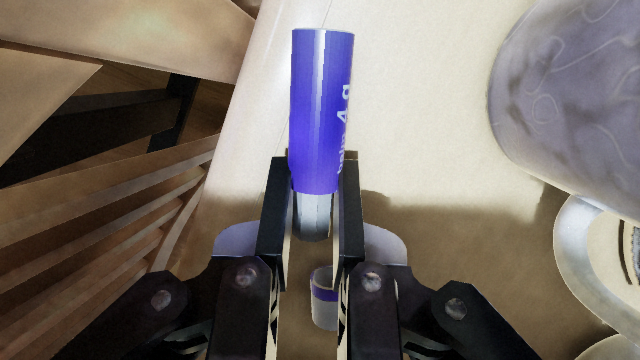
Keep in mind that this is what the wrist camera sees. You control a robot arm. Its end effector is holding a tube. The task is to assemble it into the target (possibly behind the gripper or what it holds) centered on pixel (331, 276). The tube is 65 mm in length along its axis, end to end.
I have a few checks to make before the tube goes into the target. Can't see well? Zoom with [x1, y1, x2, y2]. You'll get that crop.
[120, 30, 450, 360]
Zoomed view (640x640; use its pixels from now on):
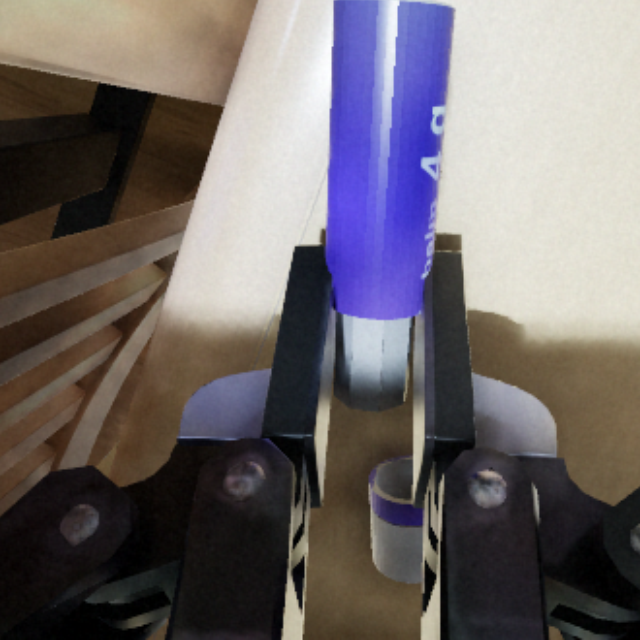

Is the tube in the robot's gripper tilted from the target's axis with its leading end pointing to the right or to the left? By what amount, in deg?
5° left

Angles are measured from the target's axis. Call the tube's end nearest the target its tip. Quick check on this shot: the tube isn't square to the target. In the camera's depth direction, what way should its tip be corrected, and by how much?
Toward the camera, 2°

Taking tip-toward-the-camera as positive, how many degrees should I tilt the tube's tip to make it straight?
2 degrees

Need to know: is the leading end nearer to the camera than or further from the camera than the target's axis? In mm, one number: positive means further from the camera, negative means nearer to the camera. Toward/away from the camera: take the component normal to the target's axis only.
-13

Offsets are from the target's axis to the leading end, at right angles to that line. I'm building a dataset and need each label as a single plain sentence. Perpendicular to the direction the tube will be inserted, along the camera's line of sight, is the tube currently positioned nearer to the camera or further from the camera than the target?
It is positioned nearer to the camera.
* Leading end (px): (370, 392)
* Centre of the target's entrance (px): (410, 478)
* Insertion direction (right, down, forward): [0.02, 0.95, 0.30]
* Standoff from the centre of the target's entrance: 27 mm
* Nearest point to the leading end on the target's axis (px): (409, 361)
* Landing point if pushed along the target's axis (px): (374, 519)
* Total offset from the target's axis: 15 mm
